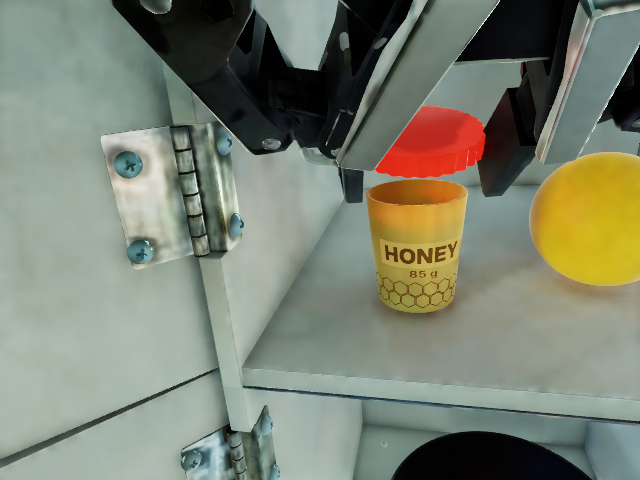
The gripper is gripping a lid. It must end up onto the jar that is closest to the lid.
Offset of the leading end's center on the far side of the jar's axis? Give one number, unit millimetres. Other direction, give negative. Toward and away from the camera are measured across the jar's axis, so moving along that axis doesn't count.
-22.7

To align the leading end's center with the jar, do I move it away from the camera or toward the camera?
Away

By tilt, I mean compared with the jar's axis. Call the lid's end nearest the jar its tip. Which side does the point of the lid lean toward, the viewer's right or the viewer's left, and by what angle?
The viewer's left, 2°

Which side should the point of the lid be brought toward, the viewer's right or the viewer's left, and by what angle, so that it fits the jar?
The viewer's right, 2°

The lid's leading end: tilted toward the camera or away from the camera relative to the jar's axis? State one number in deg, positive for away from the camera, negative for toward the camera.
15
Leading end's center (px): (415, 147)
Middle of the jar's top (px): (415, 191)
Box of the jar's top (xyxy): [365, 178, 468, 205]
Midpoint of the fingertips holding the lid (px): (416, 178)
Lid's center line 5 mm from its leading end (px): (416, 135)
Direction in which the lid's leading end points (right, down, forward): [0.08, 0.80, 0.59]
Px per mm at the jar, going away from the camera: 0.6
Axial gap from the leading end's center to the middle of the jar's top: 23.7 mm
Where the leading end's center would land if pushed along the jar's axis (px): (415, 206)
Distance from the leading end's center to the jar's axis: 22.7 mm
